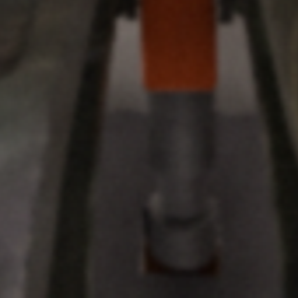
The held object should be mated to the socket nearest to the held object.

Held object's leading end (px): (183, 250)
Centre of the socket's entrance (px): (180, 241)
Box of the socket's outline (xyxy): [141, 208, 220, 275]
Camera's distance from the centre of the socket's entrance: 17.5 cm
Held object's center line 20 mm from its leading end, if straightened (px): (184, 133)
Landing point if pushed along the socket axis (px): (183, 270)
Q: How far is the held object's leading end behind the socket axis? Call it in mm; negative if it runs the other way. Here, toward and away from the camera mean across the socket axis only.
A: -4.1
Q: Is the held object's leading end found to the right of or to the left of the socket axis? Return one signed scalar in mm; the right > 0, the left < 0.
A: +0.4
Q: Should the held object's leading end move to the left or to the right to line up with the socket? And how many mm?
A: 0.4 mm left
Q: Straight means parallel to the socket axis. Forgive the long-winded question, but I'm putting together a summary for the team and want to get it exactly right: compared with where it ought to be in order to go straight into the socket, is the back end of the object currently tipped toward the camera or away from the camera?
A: Away
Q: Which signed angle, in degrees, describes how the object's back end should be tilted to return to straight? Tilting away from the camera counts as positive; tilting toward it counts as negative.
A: -12°
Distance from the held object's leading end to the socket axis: 4.1 mm
